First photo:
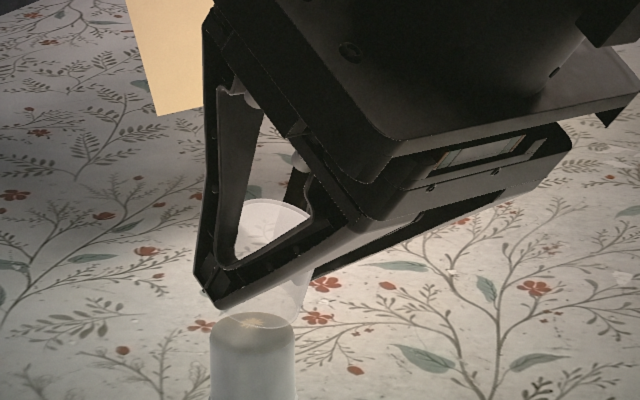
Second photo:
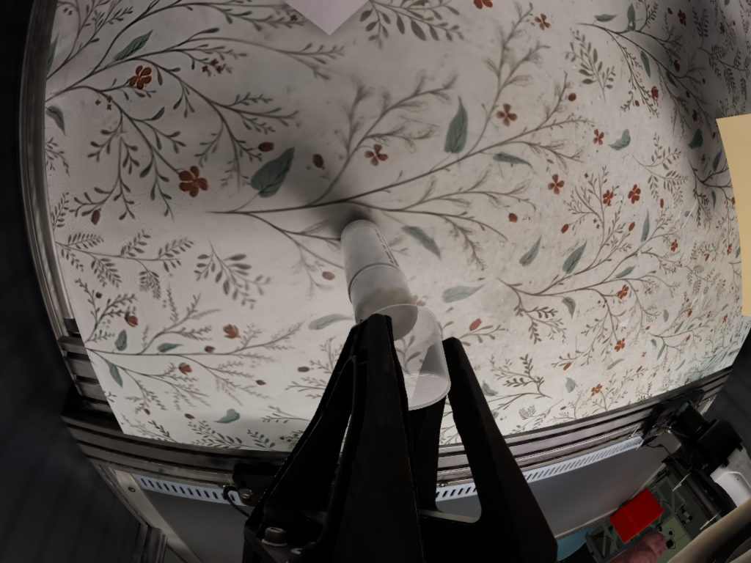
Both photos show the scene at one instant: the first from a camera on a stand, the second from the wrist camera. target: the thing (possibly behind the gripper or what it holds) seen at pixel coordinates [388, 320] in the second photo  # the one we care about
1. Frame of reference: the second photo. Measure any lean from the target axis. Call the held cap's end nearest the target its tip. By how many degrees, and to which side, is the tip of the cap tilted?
9° to the right
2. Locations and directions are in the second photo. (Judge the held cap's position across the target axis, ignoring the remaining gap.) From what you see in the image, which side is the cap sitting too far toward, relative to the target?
The right
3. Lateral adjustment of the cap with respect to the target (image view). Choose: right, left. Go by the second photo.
Left
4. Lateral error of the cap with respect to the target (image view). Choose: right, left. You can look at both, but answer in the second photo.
Right
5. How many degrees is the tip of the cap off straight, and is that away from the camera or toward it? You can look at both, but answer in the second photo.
17°, toward the camera
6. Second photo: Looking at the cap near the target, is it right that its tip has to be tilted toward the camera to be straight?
No
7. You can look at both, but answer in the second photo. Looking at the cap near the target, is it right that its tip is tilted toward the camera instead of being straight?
Yes
